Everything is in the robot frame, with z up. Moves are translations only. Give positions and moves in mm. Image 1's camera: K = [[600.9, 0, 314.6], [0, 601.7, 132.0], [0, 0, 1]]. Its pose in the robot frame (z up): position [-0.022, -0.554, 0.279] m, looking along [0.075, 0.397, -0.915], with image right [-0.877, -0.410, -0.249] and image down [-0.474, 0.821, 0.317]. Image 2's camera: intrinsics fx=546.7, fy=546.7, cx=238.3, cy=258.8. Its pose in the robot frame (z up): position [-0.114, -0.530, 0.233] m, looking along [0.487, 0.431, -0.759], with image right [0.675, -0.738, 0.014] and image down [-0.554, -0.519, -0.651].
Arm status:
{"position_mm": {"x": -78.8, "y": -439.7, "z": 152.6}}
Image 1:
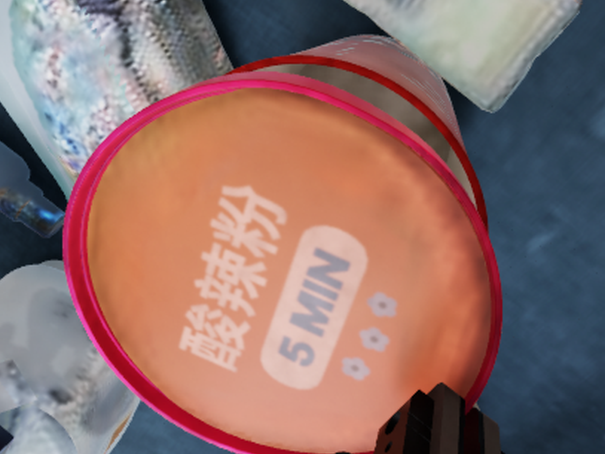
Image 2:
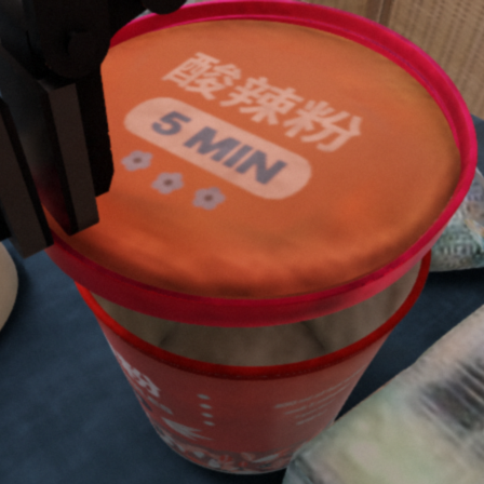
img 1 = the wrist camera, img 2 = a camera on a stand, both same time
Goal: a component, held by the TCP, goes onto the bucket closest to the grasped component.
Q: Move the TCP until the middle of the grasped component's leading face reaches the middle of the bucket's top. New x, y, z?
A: {"x": -79.8, "y": -444.5, "z": 130.4}
